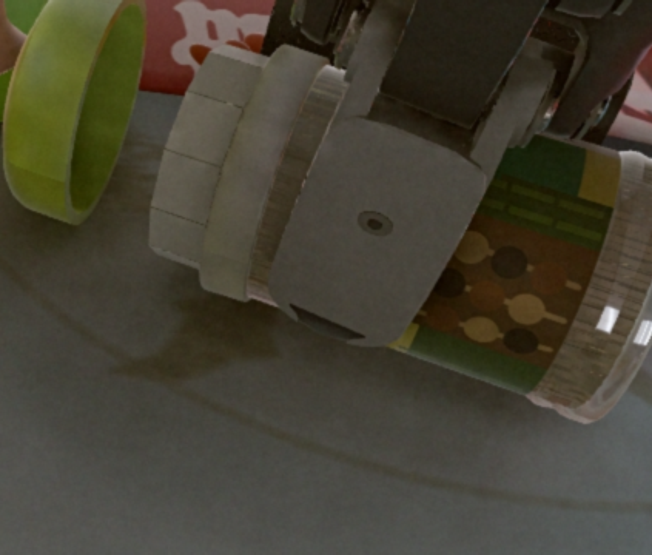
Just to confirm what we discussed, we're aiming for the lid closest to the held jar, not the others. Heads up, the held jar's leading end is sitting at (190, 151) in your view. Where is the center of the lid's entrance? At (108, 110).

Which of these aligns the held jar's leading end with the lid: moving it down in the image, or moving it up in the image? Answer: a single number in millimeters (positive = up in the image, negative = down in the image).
2.8

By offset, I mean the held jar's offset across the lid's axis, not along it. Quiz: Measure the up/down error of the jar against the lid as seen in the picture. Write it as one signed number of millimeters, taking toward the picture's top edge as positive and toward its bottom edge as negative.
-2.8 mm

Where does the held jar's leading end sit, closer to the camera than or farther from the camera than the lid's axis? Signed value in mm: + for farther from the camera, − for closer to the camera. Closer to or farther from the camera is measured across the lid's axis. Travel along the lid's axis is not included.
-9.2

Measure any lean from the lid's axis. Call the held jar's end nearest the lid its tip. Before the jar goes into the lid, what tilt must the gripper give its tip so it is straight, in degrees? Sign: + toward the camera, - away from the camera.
+5°

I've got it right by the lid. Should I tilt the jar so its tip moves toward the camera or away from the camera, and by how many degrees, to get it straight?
Tip toward the camera, 5°

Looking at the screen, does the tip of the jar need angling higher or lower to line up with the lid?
Lower

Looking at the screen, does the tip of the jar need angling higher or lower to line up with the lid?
Lower
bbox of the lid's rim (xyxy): [69, 3, 142, 212]
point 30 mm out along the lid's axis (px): (267, 156)
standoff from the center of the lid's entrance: 17.8 mm
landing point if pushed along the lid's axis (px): (92, 122)
